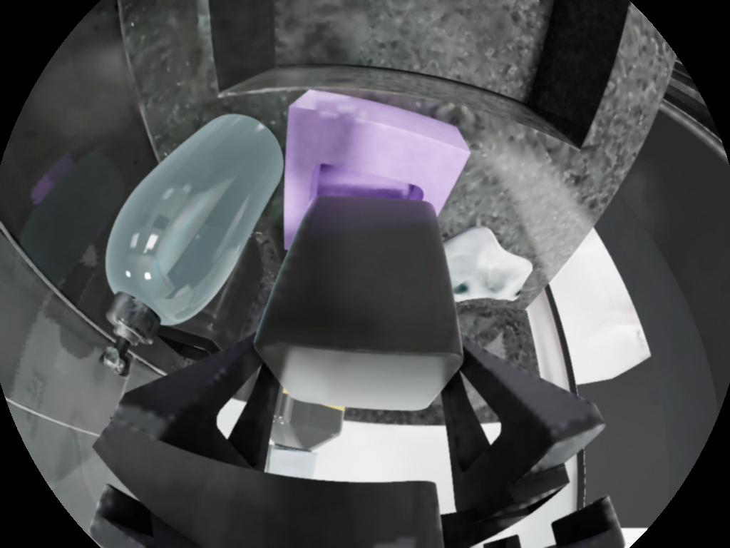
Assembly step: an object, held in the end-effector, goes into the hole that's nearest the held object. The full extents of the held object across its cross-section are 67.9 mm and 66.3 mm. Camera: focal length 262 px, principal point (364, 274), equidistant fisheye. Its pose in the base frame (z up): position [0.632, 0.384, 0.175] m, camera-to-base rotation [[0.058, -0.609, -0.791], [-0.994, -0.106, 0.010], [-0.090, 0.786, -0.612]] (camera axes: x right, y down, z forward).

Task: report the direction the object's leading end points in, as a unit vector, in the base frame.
[-0.10, 0.01, -0.99]
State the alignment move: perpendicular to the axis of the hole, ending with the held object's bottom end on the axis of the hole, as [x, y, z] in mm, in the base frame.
[0.6, 9.3, 0.0]
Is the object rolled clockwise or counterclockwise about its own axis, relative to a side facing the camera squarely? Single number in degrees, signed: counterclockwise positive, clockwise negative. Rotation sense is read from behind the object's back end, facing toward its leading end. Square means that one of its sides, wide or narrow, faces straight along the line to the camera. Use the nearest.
3
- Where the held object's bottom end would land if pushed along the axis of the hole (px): (373, 218)
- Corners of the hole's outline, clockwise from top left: (313, 161), (427, 188), (394, 259), (305, 240)
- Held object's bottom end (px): (370, 245)
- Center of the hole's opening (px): (359, 216)
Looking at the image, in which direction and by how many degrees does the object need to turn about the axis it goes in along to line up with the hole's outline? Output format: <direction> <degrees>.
clockwise 13
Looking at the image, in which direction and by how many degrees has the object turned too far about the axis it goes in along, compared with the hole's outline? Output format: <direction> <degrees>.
counterclockwise 13
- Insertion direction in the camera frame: [0.09, -0.79, 0.61]
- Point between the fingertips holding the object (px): (361, 333)
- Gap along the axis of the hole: 25.2 mm
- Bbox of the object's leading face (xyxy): [307, 195, 437, 285]
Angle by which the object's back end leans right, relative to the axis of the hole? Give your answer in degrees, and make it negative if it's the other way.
0
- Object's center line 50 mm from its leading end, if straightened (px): (362, 321)
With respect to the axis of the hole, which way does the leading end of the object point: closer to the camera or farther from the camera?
Farther
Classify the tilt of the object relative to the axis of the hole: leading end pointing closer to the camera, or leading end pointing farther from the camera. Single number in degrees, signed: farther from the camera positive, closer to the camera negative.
6
